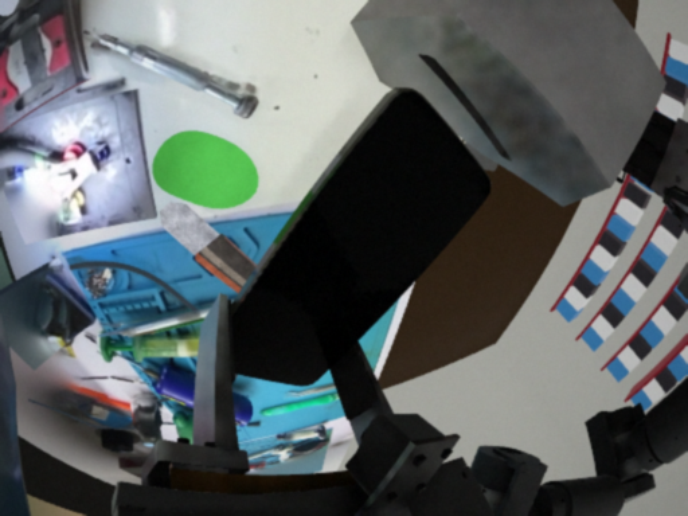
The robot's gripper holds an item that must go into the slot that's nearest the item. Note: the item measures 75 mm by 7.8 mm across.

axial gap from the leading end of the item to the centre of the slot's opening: 13.7 mm
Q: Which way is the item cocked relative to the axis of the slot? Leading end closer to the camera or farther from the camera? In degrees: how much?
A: 3.8° farther
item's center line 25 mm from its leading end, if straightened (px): [424, 181]
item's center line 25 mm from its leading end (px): [422, 180]
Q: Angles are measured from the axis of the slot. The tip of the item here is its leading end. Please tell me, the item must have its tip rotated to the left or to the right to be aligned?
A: To the left.
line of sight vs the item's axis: 75.3°
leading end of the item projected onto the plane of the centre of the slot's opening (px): [475, 115]
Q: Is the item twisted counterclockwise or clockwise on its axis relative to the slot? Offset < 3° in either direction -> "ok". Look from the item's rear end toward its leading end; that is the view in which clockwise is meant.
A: counterclockwise
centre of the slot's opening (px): [475, 114]
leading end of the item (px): [457, 138]
